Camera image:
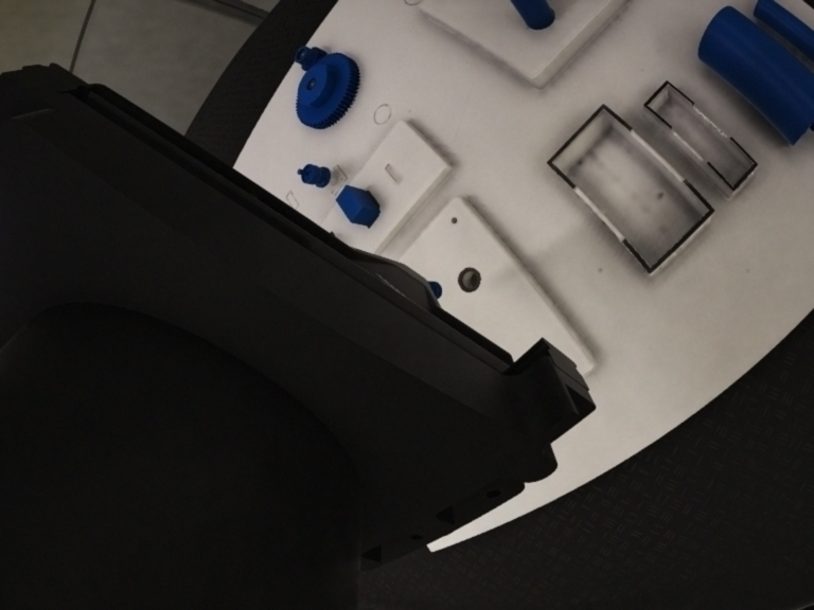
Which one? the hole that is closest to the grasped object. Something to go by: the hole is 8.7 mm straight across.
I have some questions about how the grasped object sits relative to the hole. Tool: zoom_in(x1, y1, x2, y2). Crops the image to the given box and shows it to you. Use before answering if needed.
zoom_in(390, 250, 500, 360)
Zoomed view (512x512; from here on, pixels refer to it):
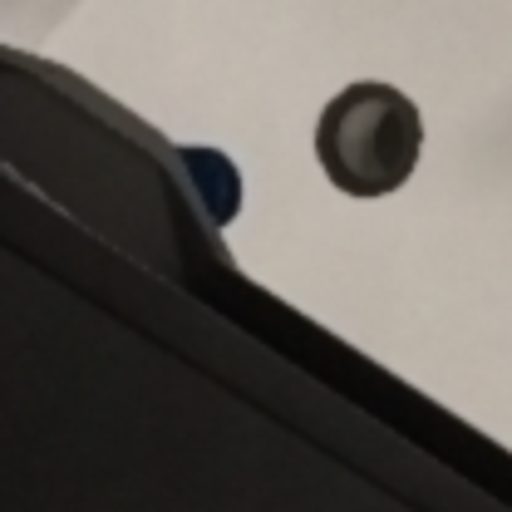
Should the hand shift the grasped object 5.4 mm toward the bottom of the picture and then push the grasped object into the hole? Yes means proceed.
No. That move goes the wrong way. Swing the grasped object's tail end 6 degrees further from the camera, pivoting on its leading end. Shift the grasped object 5.4 mm toward the top of the picture. Then slide it straight in.
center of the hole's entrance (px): [368, 139]
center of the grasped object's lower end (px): [202, 190]
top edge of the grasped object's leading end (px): [203, 145]
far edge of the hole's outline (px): [332, 138]
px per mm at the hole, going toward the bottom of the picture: 9.3
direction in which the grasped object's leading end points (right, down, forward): [0.51, -0.05, 0.86]
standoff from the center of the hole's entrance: 34.0 mm
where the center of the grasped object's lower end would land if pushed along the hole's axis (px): [371, 189]
